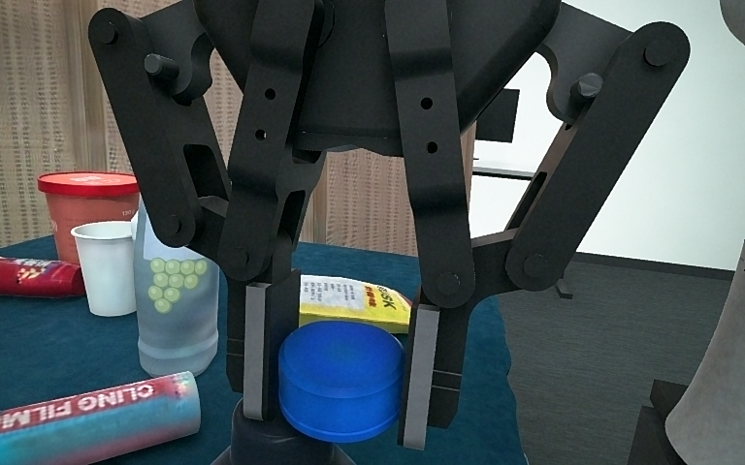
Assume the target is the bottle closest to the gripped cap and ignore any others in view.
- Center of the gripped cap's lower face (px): x=342, y=394
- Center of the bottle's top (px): x=284, y=407
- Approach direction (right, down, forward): [-0.08, 0.97, 0.24]
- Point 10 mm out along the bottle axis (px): x=285, y=375
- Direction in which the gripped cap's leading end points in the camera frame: [-0.04, 0.93, 0.37]
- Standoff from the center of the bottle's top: 6 mm
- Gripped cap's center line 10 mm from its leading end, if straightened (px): x=345, y=361
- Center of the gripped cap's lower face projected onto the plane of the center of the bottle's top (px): x=341, y=414

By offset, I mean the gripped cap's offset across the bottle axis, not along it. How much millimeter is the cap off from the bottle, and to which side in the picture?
16 mm to the right

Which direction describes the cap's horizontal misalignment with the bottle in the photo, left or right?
Right

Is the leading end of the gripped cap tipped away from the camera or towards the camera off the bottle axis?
Away

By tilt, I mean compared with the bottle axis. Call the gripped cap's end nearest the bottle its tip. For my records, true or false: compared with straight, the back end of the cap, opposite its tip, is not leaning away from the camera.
True

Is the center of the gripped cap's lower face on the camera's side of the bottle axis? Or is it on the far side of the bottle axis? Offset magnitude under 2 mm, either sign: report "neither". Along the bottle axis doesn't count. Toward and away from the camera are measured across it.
Camera's side

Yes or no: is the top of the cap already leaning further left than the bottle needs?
yes

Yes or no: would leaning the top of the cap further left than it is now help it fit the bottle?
no
